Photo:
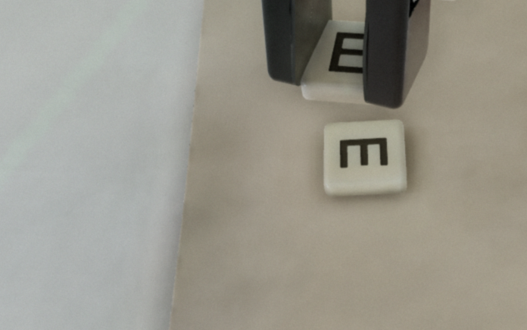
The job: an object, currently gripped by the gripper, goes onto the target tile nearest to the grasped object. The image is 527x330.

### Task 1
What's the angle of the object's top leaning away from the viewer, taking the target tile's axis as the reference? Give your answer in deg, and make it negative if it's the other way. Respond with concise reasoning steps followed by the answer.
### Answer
Lower end at x=352, y=68
10 mm back along its center line: x=349, y=36
If it were straight, that would be at x=349, y=36
The difference has a component of 0.1 px toward the viewer
At about 3.57 px/mm, that's 0.1 / 3.57 = 0.0 mm
Its top leans asin(0.0 / 10) = 0° that way
So: 0
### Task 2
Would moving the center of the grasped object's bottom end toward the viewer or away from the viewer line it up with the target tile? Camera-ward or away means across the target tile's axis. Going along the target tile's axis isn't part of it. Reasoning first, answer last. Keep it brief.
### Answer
Lower end at x=352, y=68, target tile at x=364, y=151
Gap along the axis ≈ 25.3 mm
Pushed straight on, it lands at x=359, y=138
Its miss has a component of 13.3 px away from the viewer
Scale that way ≈ 3.4 px/mm
Offset = 13.3 / 3.4 = 3.9 mm
So: toward
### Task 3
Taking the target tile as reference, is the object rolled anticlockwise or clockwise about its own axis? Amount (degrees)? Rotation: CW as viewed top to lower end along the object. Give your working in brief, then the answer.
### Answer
Across its lower end, its midline runs from x=309, y=65 to x=397, y=71
Matched to the target tile, that would run from x=308, y=71 to x=397, y=65
So it's rolled about 10° clockwise
So: clockwise, 10°
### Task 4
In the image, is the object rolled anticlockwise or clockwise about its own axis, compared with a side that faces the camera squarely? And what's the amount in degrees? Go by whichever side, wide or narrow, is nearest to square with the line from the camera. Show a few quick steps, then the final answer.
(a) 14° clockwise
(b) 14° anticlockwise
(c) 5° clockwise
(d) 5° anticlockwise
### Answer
Across its lower end, its midline runs from x=309, y=65 to x=397, y=71
Square to the camera, that would run from x=308, y=73 to x=397, y=63
So it's rolled about 14° clockwise
So: a
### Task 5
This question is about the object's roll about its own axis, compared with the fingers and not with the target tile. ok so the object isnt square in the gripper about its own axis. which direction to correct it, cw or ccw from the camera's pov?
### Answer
cw
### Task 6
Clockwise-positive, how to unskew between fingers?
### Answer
+10°
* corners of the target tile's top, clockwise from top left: x=323, y=121, x=403, y=116, x=407, y=183, x=323, y=187
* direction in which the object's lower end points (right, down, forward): [0.10, 0.56, 0.82]
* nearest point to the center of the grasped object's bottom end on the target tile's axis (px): x=357, y=82
